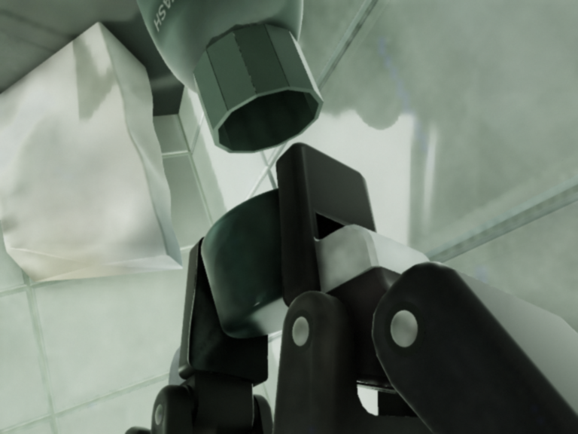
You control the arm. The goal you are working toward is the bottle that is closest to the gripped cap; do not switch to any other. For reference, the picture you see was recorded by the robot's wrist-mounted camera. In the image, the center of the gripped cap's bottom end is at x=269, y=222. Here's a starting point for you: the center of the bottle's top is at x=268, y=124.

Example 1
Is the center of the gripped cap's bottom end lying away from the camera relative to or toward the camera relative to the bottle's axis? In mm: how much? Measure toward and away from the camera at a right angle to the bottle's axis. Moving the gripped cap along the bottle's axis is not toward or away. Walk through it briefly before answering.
Leading end at x=269, y=222, bottle at x=268, y=124
Gap along the axis ≈ 28.6 mm
Pushed straight on, it lands at x=235, y=127
Its miss has a component of 8.0 px toward the camera
Scale that way ≈ 1.76 px/mm
Offset = 8.0 / 1.76 = 4.5 mm
Answer: toward, 4.5 mm
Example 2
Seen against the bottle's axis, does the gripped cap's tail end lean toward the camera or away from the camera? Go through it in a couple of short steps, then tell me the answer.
If it were straight, the gripped cap would be seen about 74° from end-on
It's seen about 66° from end-on
Its tail end leans 74 - 66 = 8° toward the camera, so its leading end points away from the camera
Answer: toward
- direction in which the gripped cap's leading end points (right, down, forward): [-0.33, -0.86, 0.40]
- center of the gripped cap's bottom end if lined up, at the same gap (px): x=303, y=214
